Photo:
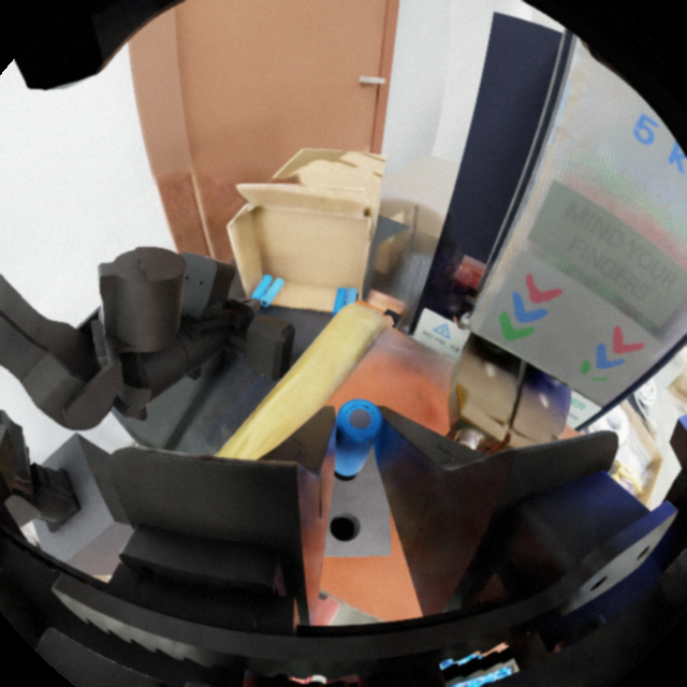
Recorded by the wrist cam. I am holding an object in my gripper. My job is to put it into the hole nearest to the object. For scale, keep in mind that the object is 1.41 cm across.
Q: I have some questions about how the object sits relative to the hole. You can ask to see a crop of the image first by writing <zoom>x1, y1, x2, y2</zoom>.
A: <zoom>300, 430, 410, 540</zoom>
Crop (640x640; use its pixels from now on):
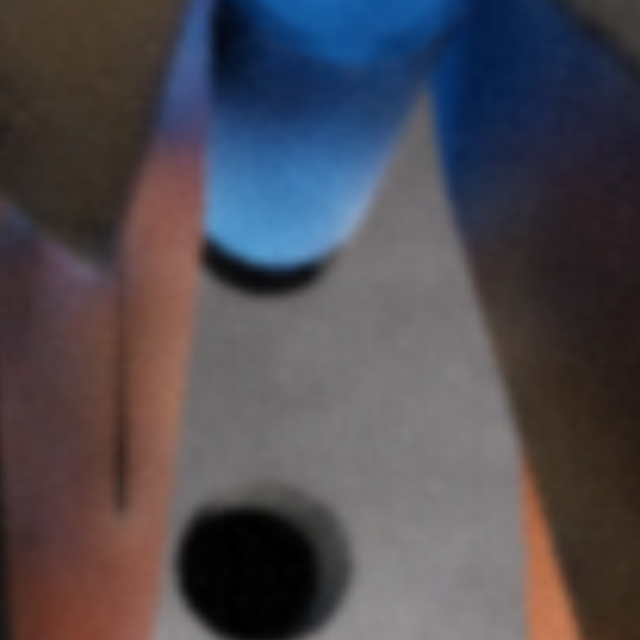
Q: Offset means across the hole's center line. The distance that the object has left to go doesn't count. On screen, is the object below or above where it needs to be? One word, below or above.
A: below
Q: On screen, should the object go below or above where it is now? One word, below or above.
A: above
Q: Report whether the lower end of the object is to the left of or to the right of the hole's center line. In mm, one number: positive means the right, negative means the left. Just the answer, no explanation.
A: -0.7
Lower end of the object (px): [277, 180]
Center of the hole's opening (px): [266, 215]
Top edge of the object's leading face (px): [276, 94]
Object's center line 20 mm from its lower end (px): [300, 104]
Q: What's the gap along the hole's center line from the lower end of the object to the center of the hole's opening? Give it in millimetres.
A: Unclear when looking along the axis: roughly 14 to 31 mm. A look from the side would settle it.
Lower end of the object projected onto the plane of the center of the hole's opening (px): [258, 246]
